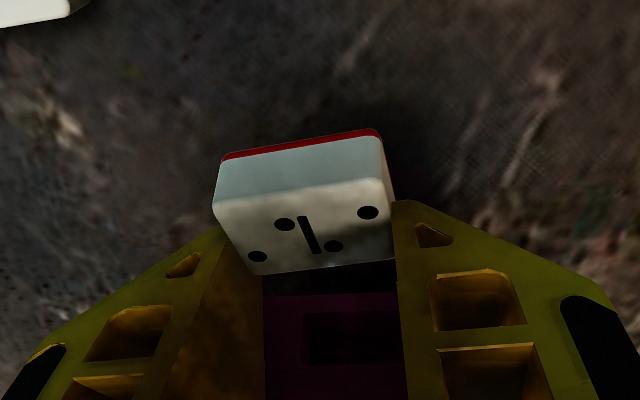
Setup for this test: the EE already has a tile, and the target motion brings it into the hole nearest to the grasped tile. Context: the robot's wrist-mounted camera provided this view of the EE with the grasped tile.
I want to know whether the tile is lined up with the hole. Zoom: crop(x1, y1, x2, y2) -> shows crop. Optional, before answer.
crop(150, 50, 500, 400)
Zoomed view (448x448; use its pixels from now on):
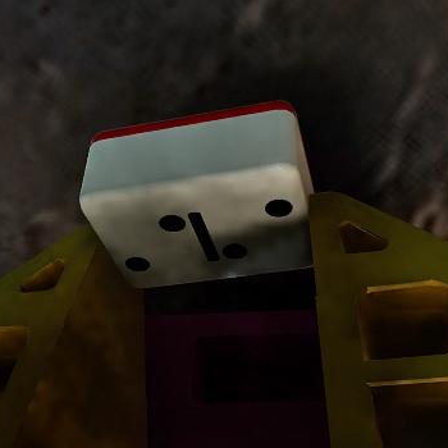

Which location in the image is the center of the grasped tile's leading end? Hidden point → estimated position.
[224, 245]

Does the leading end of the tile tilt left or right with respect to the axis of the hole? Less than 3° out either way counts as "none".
right

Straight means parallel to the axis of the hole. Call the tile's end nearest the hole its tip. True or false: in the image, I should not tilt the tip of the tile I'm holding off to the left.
False

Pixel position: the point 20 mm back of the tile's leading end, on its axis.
[188, 156]

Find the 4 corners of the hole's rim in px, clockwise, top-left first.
[195, 337], [347, 331], [354, 399], [190, 403]

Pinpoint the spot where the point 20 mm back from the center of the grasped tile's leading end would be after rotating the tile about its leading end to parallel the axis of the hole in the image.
[206, 149]

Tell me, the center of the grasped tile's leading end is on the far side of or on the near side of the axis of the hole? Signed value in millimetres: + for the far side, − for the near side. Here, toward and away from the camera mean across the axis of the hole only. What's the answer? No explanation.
0.8

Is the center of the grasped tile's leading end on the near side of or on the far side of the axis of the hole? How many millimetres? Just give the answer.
far side, 0.8 mm

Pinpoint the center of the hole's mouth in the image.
[270, 366]

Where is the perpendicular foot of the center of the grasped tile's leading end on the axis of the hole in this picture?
[252, 244]

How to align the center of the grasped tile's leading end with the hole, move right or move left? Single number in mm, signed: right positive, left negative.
4.2

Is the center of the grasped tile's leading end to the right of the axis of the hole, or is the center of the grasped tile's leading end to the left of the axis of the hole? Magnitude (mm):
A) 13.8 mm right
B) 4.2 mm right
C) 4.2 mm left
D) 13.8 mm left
C

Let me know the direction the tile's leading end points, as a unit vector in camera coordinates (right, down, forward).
[0.25, 0.64, 0.72]

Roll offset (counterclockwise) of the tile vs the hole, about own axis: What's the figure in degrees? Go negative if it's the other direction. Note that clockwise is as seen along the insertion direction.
0

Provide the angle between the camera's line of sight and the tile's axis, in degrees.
39°

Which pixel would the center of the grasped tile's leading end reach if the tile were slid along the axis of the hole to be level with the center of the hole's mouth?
[248, 366]

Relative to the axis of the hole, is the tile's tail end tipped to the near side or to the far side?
near side

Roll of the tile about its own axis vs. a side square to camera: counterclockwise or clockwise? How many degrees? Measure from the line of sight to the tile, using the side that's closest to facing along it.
clockwise, 19°
